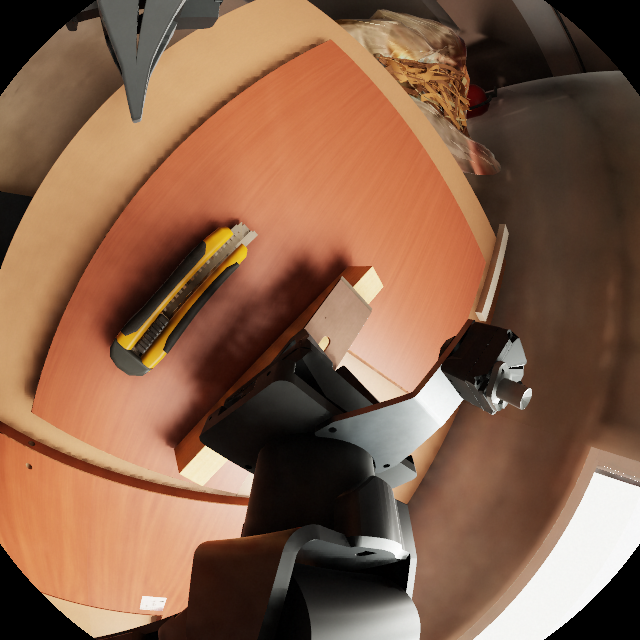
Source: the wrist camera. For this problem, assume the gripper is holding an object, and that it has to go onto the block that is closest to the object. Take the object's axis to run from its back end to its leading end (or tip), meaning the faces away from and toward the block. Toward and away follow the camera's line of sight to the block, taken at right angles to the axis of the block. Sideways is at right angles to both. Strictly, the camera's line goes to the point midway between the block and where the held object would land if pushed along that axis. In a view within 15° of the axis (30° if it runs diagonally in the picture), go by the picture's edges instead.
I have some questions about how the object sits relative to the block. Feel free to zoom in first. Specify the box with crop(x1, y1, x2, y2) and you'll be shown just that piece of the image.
crop(100, 150, 480, 530)
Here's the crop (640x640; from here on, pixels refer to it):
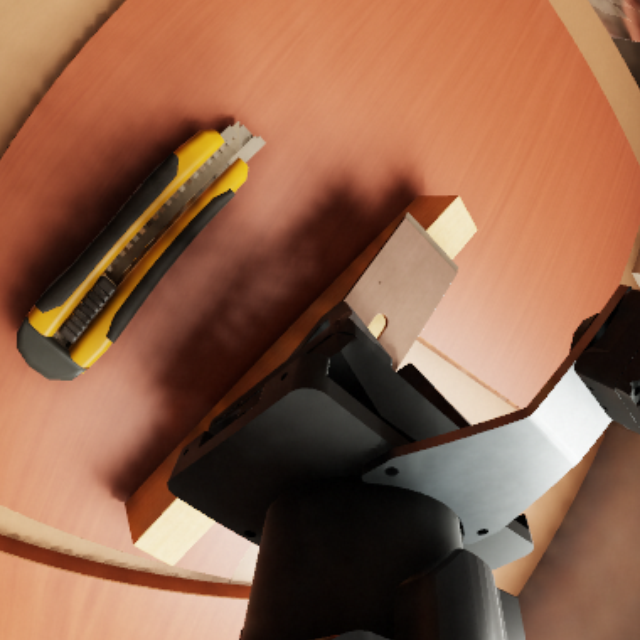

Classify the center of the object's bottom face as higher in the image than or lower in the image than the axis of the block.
Higher

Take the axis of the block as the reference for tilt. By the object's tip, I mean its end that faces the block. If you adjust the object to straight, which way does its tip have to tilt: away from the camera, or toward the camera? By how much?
Toward the camera, 11 degrees

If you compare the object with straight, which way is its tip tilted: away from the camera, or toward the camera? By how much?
Away from the camera, 11 degrees

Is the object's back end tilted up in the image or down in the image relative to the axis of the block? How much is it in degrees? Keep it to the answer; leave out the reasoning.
Up, 9°

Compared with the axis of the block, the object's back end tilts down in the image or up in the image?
Up

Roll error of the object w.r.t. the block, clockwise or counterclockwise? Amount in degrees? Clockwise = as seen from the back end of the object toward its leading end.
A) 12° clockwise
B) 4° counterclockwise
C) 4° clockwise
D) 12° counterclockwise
B

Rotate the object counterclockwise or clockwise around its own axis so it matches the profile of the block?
Clockwise
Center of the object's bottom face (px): [345, 368]
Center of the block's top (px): [319, 379]
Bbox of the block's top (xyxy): [131, 194, 478, 567]
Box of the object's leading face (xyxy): [200, 211, 458, 539]
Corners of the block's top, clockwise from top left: [458, 194], [478, 230], [172, 567], [131, 545]
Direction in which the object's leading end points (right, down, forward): [-0.49, 0.09, 0.86]
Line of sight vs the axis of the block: 34°
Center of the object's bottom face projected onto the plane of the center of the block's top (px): [324, 356]
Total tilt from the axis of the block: 14°
